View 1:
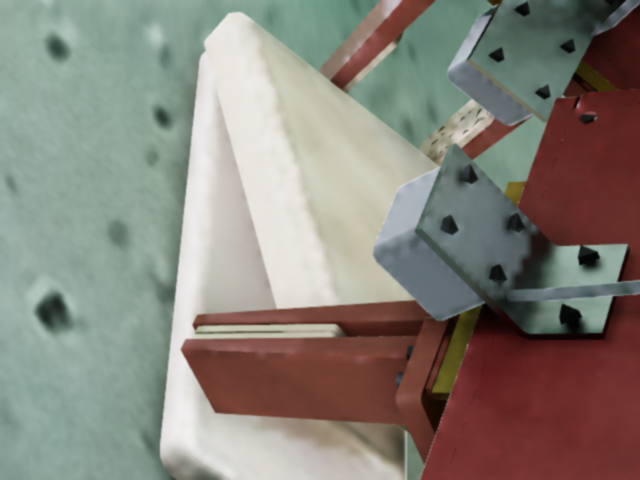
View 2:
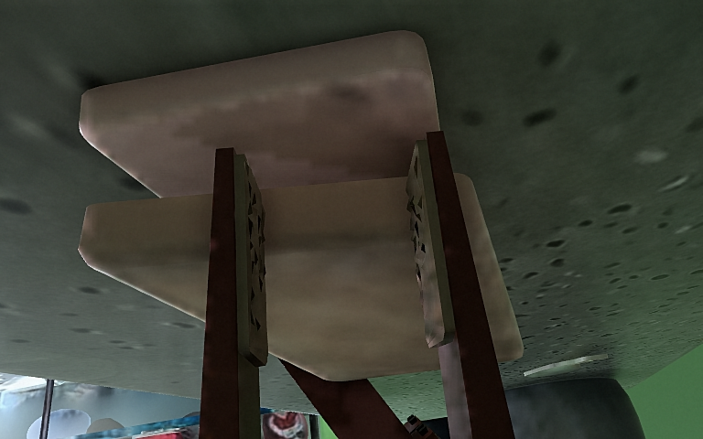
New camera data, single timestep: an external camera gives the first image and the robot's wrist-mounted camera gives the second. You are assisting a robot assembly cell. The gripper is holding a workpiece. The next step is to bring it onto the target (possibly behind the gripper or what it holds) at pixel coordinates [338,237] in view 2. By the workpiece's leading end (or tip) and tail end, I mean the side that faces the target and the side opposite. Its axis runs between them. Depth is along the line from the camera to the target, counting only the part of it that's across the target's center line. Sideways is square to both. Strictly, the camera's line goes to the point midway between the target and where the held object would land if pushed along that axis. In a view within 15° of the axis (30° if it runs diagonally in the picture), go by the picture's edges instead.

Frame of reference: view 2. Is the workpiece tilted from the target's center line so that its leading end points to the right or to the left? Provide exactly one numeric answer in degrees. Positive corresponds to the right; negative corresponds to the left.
1

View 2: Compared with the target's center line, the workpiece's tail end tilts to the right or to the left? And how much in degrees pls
1 deg left

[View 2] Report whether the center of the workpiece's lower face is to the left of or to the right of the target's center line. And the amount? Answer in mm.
4 mm right

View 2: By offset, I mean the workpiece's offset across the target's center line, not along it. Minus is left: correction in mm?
-4 mm

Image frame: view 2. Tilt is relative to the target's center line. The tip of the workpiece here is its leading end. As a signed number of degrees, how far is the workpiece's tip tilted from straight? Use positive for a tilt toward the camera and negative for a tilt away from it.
-8°

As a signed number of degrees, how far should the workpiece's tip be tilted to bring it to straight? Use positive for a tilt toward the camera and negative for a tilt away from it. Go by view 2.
+8°

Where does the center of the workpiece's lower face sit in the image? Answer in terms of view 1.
(355, 259)

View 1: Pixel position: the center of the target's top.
(307, 282)

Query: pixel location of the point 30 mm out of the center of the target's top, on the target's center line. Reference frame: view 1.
(375, 224)

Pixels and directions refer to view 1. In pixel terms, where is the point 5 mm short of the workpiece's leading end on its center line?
(366, 248)

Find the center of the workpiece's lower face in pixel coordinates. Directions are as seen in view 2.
(357, 280)

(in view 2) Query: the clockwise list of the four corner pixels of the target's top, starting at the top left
(72, 134), (428, 46), (461, 284), (303, 313)

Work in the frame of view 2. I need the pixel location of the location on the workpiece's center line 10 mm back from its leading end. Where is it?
(360, 309)

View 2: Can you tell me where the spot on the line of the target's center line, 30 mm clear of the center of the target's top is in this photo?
(349, 325)

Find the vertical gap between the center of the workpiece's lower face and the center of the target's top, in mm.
16

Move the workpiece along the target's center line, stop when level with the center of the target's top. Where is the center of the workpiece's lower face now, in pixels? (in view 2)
(351, 235)

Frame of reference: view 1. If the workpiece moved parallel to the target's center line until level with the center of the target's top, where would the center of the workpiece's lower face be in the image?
(319, 289)

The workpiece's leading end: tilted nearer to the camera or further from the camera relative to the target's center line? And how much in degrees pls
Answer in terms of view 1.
7 deg nearer

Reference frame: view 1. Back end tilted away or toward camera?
away
